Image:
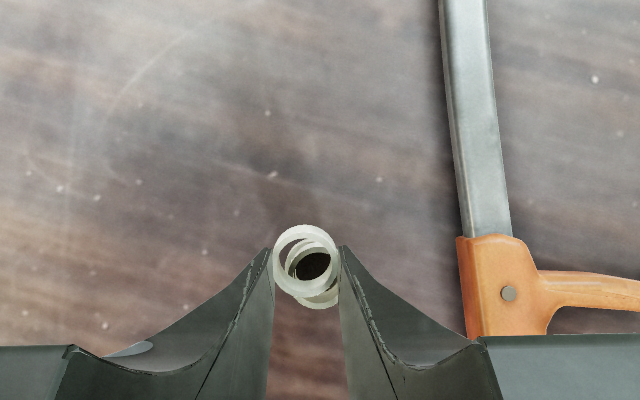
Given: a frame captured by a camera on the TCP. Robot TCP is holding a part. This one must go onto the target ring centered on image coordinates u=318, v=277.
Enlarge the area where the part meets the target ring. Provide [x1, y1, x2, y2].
[230, 170, 430, 370]
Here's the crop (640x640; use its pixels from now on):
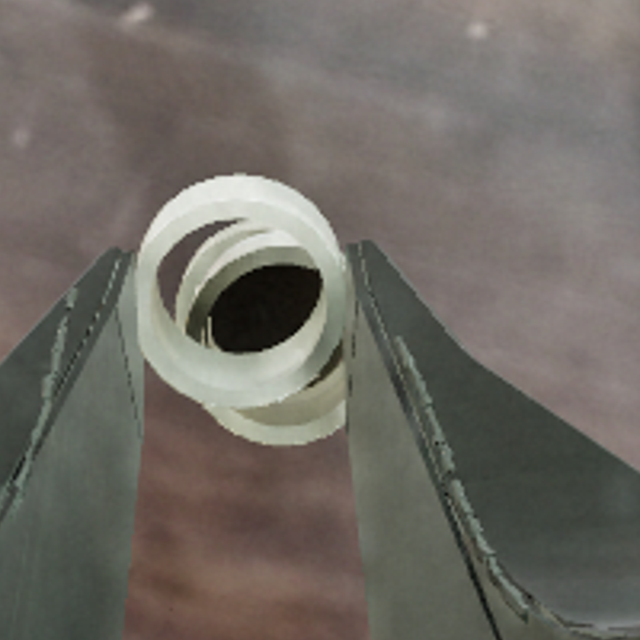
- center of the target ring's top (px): (283, 345)
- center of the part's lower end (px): (240, 274)
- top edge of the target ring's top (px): (283, 244)
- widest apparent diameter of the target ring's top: 203 px
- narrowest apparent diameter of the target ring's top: 198 px
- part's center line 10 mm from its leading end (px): (238, 304)
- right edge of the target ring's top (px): (384, 345)
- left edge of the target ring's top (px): (181, 345)
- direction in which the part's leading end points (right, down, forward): [-0.01, -0.16, 0.99]
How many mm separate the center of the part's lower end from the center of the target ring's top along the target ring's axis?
Hard to tell when looking along the axis: probably 0 to 17 mm. A look from the side would help.
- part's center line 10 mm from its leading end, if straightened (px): (239, 286)
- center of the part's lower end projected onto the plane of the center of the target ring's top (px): (240, 272)
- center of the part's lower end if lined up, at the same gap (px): (283, 349)
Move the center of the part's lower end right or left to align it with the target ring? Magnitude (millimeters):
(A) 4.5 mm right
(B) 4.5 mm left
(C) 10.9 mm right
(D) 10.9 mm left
A
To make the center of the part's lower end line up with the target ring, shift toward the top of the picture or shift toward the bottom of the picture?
down
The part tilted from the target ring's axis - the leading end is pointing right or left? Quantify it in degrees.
right, 1°
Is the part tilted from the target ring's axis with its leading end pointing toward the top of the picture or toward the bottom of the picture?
up
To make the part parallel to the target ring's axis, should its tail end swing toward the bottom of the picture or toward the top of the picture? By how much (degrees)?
up, 10°
